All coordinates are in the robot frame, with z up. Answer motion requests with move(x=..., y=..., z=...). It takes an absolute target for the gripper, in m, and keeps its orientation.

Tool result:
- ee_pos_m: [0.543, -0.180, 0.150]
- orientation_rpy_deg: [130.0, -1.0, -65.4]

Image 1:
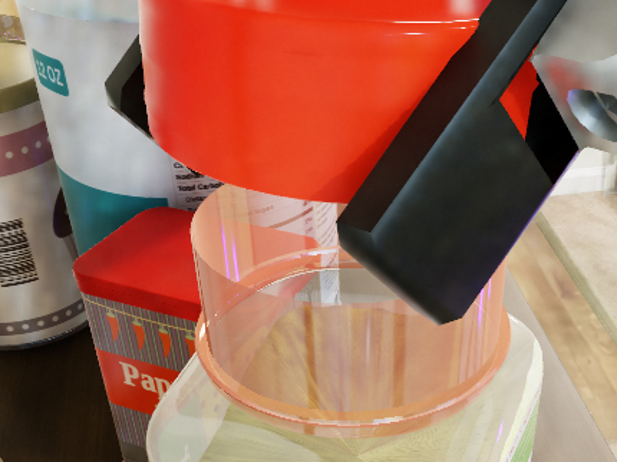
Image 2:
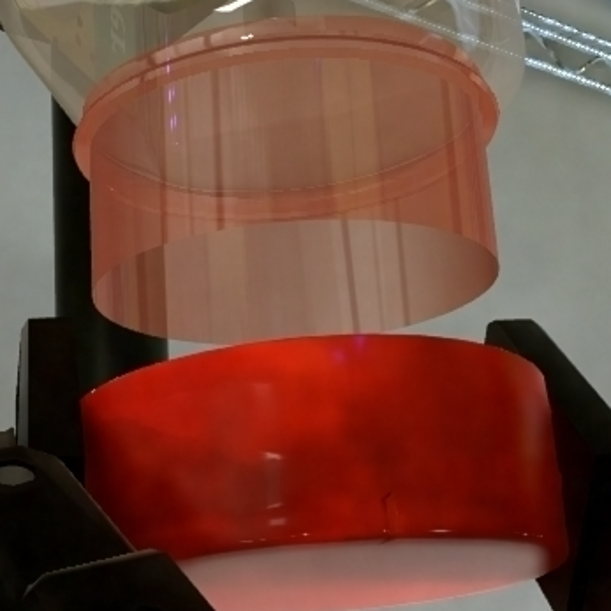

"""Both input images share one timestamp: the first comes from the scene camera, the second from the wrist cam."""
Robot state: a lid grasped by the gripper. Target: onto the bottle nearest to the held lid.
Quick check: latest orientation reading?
[130.0, -1.0, -65.4]
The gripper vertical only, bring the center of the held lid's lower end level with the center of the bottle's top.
move(x=0.543, y=-0.180, z=0.117)
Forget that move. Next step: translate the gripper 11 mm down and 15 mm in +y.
move(x=0.543, y=-0.165, z=0.139)
